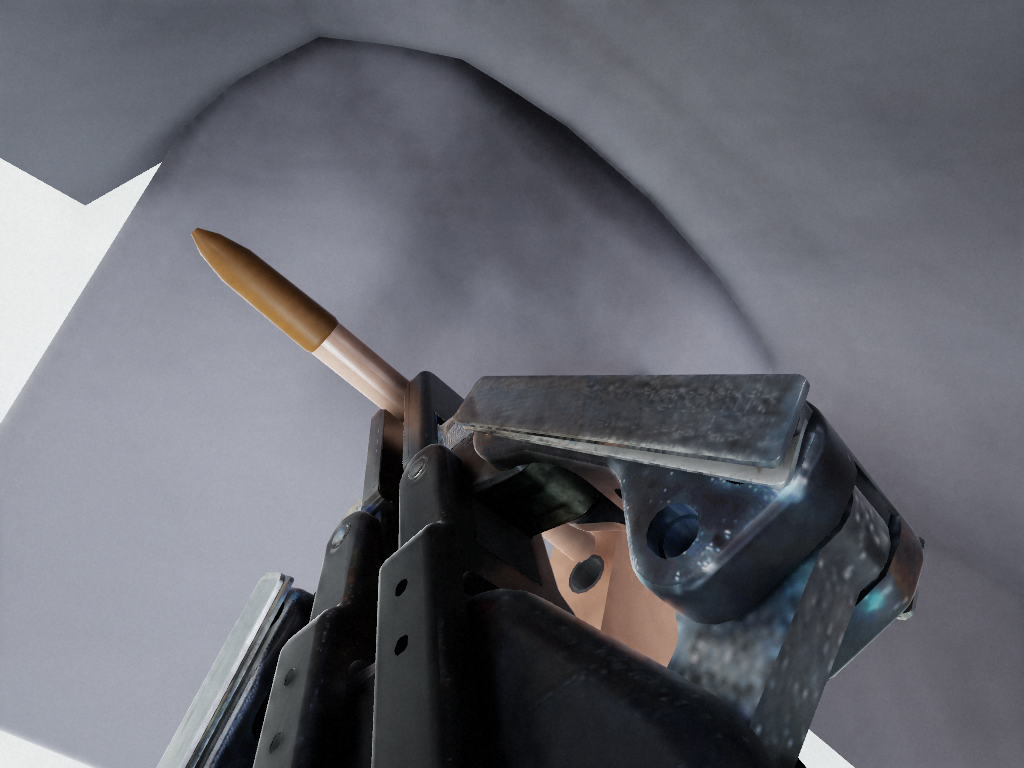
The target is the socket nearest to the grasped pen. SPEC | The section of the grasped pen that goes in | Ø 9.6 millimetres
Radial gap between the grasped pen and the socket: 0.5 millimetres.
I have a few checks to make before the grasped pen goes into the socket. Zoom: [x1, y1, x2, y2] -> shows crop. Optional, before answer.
[540, 520, 650, 630]
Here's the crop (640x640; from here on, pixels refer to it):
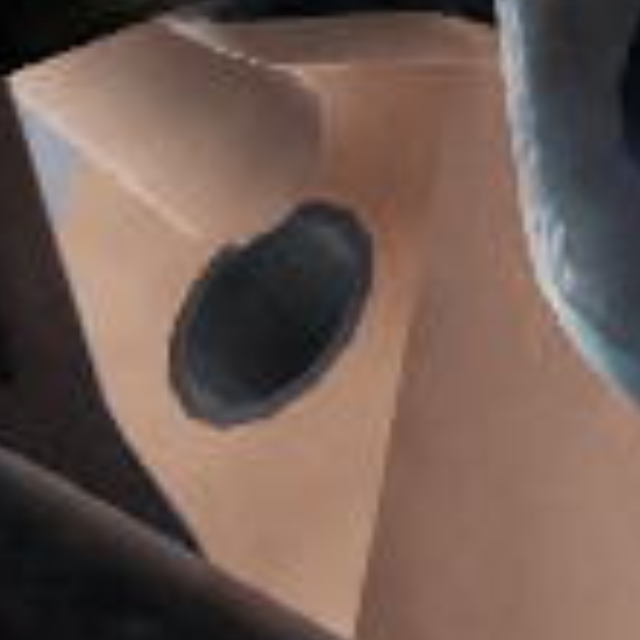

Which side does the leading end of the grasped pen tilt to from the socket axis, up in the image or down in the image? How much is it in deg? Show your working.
Leading end at [263, 168]
10 mm back along its center line: [130, 60]
If it were straight, that would be at [138, 48]
The difference has a component of 13.8 px down in the image
At about 20.71 px/mm, that's 13.8 / 20.71 = 0.7 mm
Its rear end leans asin(0.7 / 10) = 4° that way, so its leading end points up in the image
Answer: 4 degrees up

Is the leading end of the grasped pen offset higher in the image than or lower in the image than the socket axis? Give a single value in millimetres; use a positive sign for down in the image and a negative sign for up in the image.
-5.0

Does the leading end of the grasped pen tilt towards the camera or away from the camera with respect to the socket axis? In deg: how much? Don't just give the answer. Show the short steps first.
If it were straight, the grasped pen would be seen about 54° from end-on
It's seen about 53° from end-on
Its rear end leans 54 - 53 = 1° towards the camera, so its leading end points away from the camera
Answer: 1 degree away
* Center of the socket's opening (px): [268, 312]
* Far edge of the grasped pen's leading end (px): [220, 129]
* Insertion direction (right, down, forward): [0.65, 0.68, 0.34]
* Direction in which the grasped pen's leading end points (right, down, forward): [0.69, 0.63, 0.36]
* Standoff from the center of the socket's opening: 5.7 mm
